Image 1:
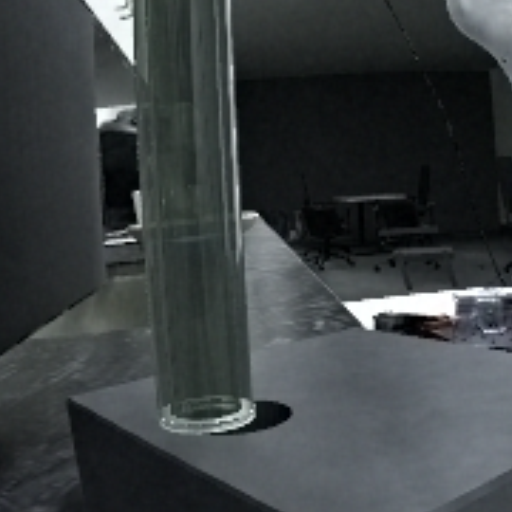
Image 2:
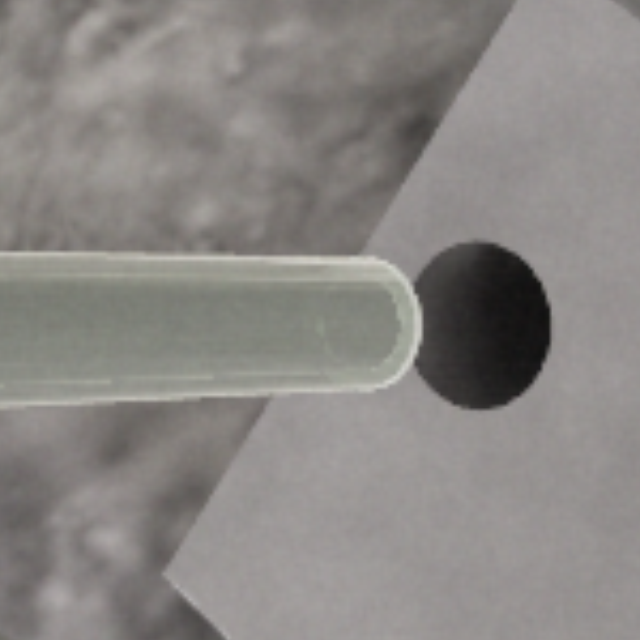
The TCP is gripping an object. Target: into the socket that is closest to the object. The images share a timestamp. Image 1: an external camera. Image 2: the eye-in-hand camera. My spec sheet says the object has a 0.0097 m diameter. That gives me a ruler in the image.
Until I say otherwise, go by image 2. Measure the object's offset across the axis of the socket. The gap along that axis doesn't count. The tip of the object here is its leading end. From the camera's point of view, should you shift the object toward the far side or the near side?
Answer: The near side
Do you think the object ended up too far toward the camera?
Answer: No
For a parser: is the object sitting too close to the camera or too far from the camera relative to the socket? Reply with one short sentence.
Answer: It is too far from the camera.
